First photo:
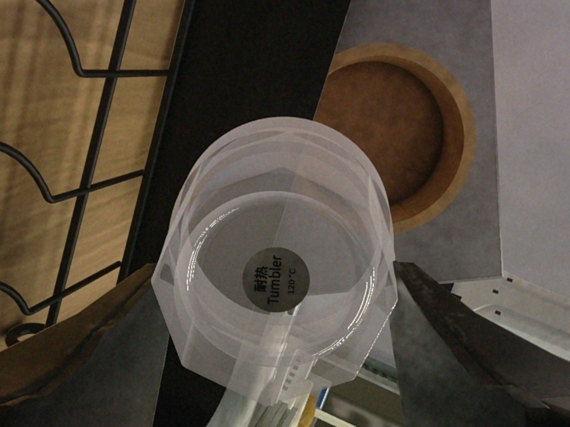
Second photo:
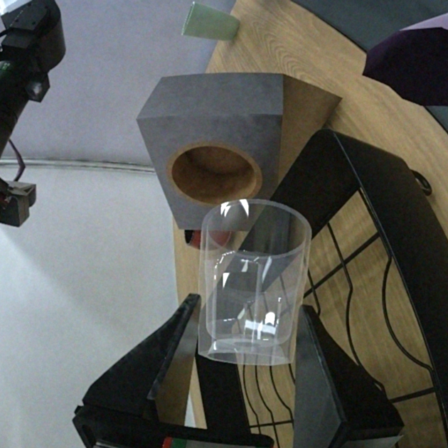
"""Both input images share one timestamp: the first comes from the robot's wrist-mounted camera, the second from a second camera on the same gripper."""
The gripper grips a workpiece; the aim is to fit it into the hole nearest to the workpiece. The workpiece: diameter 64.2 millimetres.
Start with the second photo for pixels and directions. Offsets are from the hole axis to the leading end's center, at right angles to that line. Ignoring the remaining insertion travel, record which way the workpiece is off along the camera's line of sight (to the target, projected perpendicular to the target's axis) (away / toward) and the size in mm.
Toward, 23 mm

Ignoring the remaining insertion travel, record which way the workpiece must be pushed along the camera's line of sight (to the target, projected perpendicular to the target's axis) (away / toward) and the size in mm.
Away, 23 mm

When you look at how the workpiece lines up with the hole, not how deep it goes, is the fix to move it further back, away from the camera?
Yes

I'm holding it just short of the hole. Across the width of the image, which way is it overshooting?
To the right.

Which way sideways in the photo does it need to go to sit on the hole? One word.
left

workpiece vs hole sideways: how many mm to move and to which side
33 mm, left
